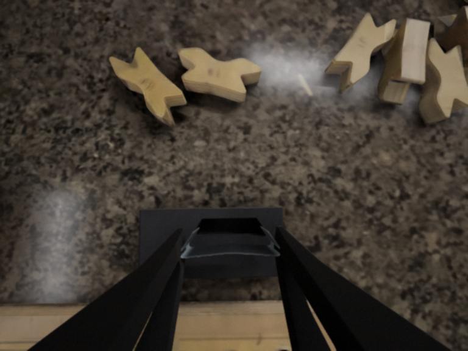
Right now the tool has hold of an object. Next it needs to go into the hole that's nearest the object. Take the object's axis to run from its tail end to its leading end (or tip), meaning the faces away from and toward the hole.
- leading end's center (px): [230, 237]
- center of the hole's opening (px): [229, 227]
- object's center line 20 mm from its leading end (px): [230, 243]
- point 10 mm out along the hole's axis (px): [229, 229]
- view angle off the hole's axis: 7.5 degrees
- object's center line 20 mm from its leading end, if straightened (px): [230, 244]
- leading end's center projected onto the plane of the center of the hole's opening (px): [229, 231]

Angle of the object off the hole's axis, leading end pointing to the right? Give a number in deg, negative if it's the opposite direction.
+0.1

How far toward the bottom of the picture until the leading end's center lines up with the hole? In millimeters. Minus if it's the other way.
-2.5

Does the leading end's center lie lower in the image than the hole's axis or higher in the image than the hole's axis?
lower

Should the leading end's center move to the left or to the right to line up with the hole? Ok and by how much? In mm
left, 0.2 mm
